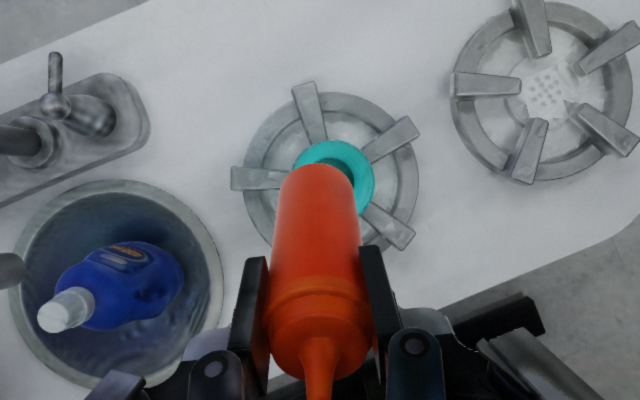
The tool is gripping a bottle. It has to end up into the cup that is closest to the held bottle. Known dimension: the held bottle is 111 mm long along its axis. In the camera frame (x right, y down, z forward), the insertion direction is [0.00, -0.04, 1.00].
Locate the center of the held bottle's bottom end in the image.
x=316, y=195
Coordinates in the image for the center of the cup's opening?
x=332, y=182
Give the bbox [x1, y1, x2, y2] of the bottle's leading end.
[279, 161, 353, 226]
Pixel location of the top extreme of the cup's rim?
x=332, y=141
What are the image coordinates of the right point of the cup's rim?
x=373, y=182
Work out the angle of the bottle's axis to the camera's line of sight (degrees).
29°
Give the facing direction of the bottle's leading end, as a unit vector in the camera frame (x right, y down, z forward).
[-0.02, -0.49, 0.87]
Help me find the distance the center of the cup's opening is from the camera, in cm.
23.3 cm
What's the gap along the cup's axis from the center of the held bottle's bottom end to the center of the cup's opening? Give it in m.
Hard to tell when looking along the axis: about 0.0250 to 0.0500 m. A side view would settle it.
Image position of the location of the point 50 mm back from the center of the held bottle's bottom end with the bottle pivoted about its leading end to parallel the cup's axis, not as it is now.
x=315, y=199
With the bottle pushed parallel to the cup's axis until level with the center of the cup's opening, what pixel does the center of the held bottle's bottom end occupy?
x=316, y=194
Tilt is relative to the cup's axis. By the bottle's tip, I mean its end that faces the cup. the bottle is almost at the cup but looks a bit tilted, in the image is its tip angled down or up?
its tip is angled up.
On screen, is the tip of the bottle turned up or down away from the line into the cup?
up
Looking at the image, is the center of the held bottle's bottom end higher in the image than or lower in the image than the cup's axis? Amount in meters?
lower, 0.0065 m
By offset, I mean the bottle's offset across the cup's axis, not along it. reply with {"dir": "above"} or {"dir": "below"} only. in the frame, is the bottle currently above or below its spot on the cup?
{"dir": "below"}
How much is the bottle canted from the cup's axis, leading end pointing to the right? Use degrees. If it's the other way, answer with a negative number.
-1
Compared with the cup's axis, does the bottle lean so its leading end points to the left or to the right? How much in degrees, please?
left, 1°
